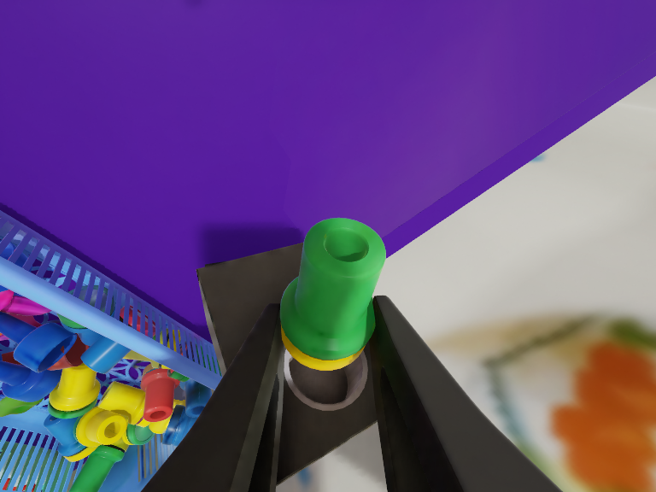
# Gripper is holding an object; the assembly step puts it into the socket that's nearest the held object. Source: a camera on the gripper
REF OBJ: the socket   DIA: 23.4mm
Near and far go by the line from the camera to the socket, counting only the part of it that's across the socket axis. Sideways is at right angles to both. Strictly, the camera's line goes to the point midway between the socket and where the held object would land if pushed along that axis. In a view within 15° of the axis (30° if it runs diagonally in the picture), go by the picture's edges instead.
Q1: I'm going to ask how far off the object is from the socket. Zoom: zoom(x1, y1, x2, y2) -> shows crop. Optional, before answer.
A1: zoom(180, 140, 460, 420)
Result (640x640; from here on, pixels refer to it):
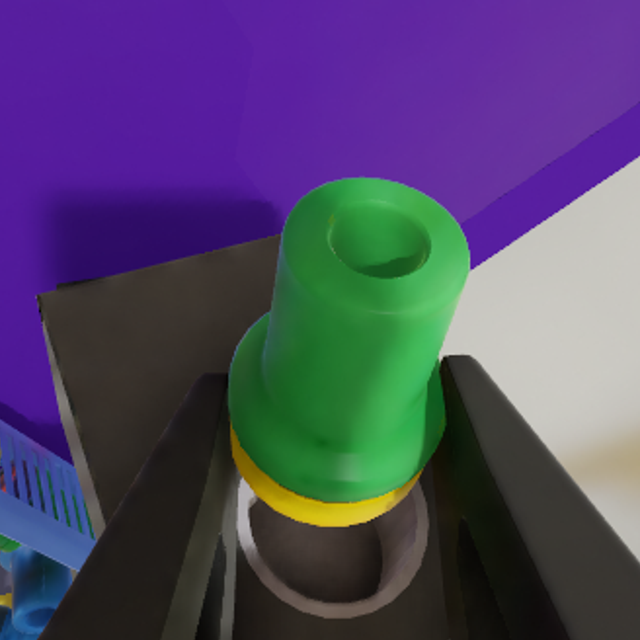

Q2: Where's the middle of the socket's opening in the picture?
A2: (334, 509)

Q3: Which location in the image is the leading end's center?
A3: (328, 427)

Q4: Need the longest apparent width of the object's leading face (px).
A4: 200 px

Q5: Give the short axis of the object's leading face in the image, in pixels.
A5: 181 px

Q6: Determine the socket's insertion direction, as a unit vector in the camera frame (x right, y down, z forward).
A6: [-0.21, 0.65, 0.73]

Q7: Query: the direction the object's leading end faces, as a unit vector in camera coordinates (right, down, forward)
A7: [-0.14, 0.68, 0.72]

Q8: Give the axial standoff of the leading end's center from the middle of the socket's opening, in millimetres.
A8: 22 mm

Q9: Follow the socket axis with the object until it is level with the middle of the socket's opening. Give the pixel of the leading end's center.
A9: (297, 499)

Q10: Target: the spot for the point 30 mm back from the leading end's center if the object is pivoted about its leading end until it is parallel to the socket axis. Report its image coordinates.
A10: (402, 259)

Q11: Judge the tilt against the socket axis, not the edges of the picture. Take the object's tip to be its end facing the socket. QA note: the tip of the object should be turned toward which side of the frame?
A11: Left

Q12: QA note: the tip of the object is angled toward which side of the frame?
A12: Right
